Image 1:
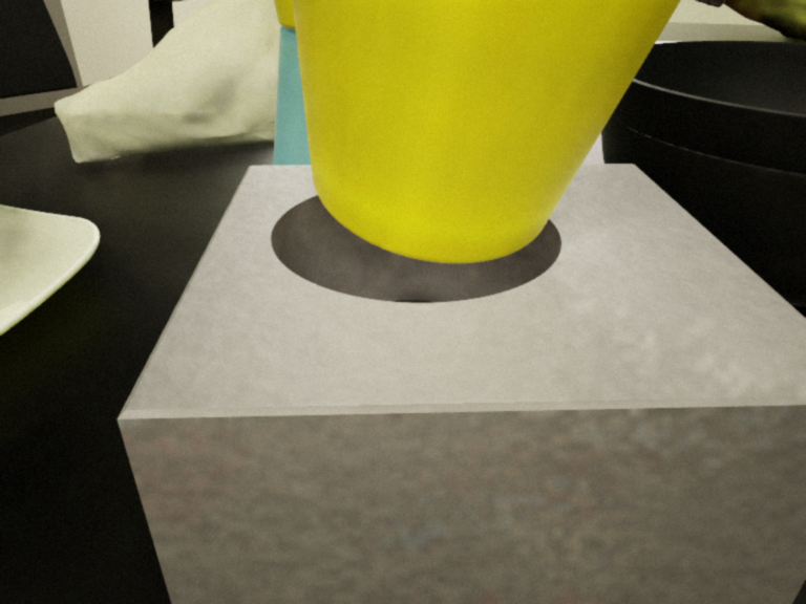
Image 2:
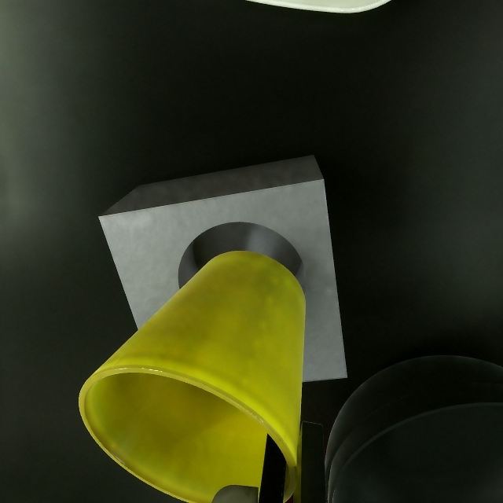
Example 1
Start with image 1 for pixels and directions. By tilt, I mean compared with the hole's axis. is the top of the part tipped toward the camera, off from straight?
yes
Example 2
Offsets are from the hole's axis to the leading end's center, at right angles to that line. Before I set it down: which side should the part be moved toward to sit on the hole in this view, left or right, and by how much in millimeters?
Left, 3 millimeters
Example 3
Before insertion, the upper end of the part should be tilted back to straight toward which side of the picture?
Left
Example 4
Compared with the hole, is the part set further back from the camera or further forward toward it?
Further back
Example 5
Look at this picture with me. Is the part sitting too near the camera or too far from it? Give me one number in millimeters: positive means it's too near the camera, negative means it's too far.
-5 mm
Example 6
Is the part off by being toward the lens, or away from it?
Away from the lens, 5 mm.
